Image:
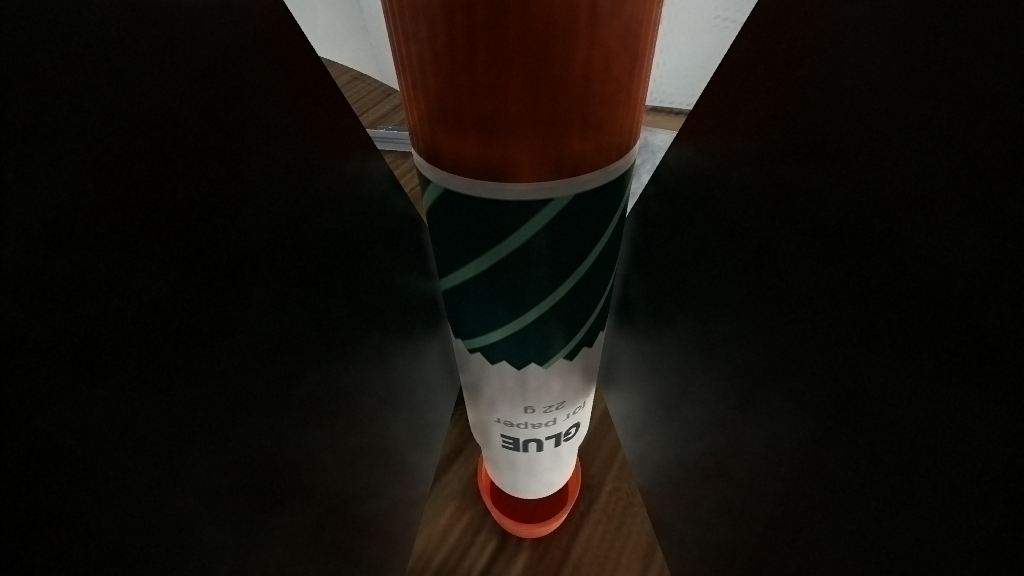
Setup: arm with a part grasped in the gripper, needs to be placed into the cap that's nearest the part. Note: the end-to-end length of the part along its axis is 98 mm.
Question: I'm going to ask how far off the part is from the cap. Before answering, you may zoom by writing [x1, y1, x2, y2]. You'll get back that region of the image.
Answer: [270, 86, 760, 576]
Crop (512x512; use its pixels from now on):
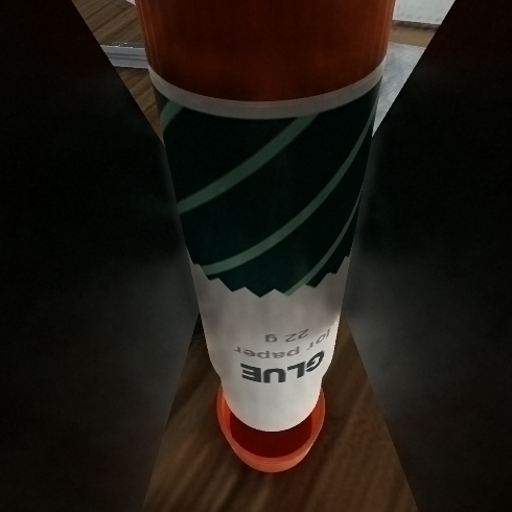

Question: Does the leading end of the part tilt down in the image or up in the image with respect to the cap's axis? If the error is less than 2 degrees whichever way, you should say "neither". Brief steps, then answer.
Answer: Leading end at (271, 380)
50 mm back along its center line: (268, 236)
If it were straight, that would be at (270, 289)
The difference has a component of 55.7 px up in the image
At about 5.7 px/mm, that's 55.7 / 5.7 = 9.8 mm
Its top leans asin(9.8 / 50) = 11° that way, so its leading end points down in the image
Answer: Down

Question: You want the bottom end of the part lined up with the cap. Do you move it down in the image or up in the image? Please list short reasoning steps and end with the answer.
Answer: Leading end at (271, 380), cap at (270, 401)
Gap along the axis ≈ 5.3 mm
Pushed straight in, it lands at (271, 385)
Its miss has a component of 15.9 px up in the image
Scale that way ≈ 4.26 px/mm
Offset = 15.9 / 4.26 = 3.7 mm
Answer: Down

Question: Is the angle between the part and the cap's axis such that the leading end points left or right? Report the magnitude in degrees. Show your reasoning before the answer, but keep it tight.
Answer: Leading end at (271, 380)
50 mm back along its center line: (268, 236)
If it were straight, that would be at (270, 289)
The difference has a component of 0.9 px left
At about 6.48 px/mm, that's 0.9 / 6.48 = 0.1 mm
Its top leans asin(0.1 / 50) = 0° that way
Answer: 0 degrees

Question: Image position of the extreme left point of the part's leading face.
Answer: (222, 380)

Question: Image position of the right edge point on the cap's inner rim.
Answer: (320, 401)

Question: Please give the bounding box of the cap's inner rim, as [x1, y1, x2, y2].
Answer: [221, 352, 319, 458]

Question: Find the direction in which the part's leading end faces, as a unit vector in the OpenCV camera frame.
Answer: [0.04, 0.73, 0.68]

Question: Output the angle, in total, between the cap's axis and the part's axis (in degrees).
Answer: 11 degrees
